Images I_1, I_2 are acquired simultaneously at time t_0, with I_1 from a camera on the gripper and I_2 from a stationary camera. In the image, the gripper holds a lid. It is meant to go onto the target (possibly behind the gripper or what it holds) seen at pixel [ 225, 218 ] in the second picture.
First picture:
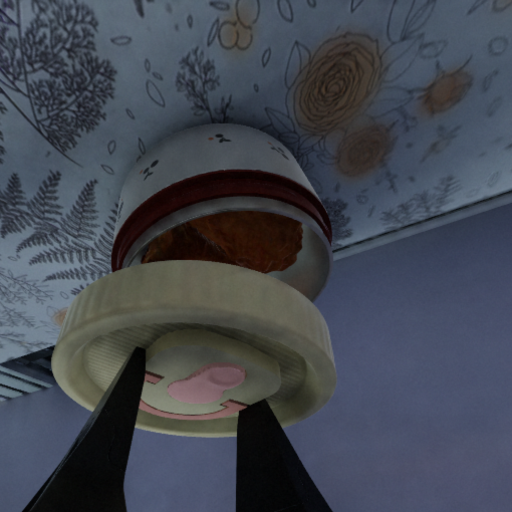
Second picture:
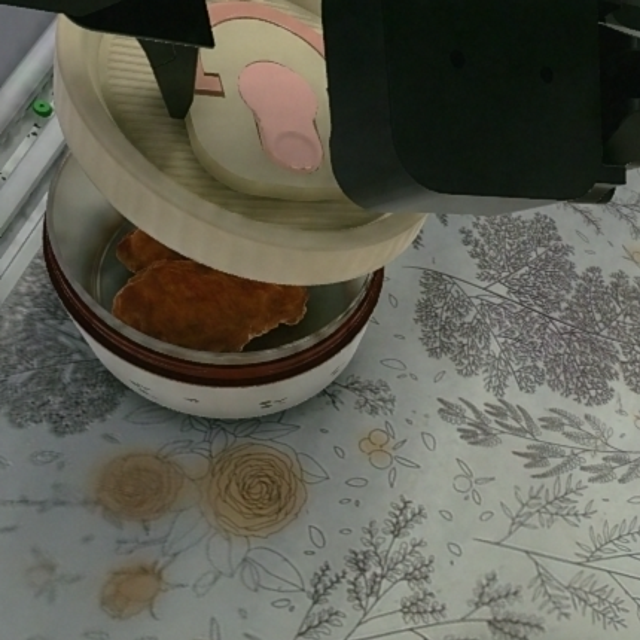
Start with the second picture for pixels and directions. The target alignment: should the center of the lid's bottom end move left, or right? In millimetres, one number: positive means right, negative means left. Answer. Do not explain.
-14

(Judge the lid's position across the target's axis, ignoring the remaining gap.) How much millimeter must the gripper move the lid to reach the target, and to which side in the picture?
14 mm to the left

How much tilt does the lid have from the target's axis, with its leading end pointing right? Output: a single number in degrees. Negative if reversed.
-11

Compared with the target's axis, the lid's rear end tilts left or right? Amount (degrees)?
right, 11°

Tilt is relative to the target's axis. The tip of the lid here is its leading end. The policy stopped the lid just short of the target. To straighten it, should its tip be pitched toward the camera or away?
Its tip should be pitched away from the camera.

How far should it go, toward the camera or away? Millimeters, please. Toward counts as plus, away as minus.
+14 mm

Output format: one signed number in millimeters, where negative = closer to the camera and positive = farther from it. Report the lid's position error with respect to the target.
14

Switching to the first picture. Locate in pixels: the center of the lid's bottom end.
(196, 355)

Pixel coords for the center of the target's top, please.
(226, 294)

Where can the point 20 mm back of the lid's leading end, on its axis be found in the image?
(193, 395)

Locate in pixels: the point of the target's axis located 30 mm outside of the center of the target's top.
(235, 344)

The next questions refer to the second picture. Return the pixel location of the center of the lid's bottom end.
(265, 130)

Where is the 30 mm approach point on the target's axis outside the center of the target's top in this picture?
(221, 167)

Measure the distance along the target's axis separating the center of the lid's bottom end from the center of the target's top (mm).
33 mm

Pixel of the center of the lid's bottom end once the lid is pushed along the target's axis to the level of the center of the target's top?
(264, 189)

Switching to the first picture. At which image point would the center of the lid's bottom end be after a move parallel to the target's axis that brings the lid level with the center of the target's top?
(189, 298)
